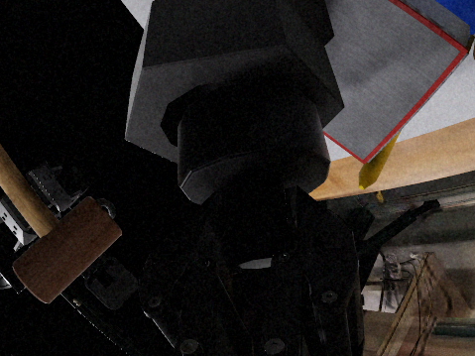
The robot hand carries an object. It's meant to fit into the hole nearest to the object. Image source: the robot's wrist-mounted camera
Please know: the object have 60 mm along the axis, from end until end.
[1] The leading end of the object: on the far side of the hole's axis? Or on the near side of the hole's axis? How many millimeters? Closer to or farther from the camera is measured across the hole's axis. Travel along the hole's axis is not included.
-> near side, 4.2 mm
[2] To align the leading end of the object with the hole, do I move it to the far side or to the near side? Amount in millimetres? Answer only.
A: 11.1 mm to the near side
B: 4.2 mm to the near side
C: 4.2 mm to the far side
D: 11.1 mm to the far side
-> C
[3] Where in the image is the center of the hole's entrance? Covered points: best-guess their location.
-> (232, 125)
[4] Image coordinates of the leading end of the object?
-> (247, 122)
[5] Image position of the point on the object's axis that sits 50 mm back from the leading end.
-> (263, 236)
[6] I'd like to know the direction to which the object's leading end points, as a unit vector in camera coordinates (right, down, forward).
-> [-0.12, -0.79, 0.60]
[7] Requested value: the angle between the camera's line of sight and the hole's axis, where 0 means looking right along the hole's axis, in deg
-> 57°
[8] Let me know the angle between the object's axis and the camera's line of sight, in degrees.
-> 57°
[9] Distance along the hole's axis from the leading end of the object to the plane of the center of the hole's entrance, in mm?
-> 2.2 mm
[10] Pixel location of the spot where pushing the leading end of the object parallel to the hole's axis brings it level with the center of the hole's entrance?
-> (247, 118)
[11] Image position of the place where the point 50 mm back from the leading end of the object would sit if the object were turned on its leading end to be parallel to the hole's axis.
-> (262, 237)
